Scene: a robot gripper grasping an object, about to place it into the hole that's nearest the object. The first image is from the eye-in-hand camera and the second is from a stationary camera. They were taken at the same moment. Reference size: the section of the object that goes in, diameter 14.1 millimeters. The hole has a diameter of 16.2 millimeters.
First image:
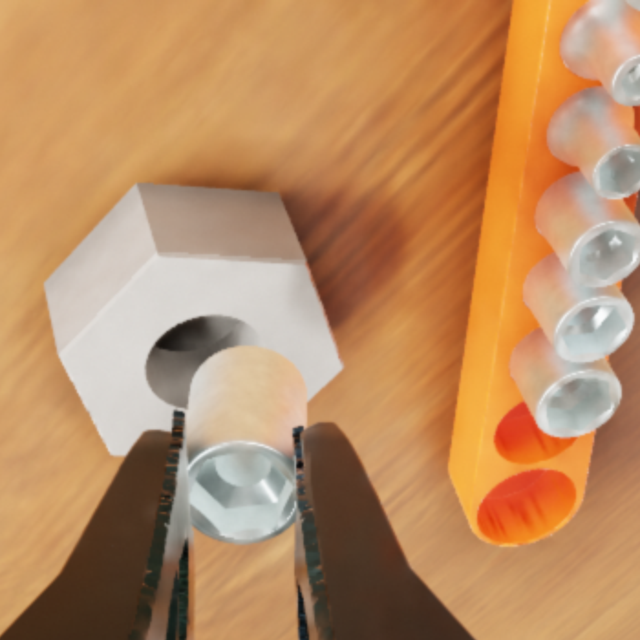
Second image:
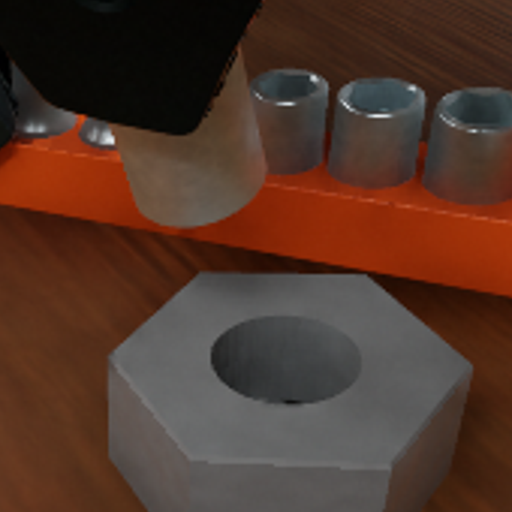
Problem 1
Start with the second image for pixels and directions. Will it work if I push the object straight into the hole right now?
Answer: No. Tilt the object's back end 12 degrees right and 11 degrees away from the camera, pivoting on its leading end. Shift the object 10.2 mm right and 4.3 mm toward the camera. Then slide it straight in.
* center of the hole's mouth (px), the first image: [205, 363]
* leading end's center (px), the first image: [248, 393]
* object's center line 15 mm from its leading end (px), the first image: [244, 466]
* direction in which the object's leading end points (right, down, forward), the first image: [0.04, -0.53, 0.84]
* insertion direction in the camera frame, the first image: [-0.20, -0.65, 0.73]
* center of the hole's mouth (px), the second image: [285, 358]
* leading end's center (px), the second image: [200, 184]
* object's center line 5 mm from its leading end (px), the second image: [190, 147]
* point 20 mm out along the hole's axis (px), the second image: [302, 200]
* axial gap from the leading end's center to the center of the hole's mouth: 19.1 mm
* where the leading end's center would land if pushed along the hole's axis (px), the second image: [193, 330]
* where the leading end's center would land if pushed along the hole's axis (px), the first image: [216, 296]

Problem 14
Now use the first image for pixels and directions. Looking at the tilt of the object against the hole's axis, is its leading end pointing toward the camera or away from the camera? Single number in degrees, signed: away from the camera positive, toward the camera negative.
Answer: +12

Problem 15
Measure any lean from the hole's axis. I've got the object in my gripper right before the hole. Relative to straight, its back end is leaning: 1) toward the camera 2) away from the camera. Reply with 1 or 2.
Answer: 1
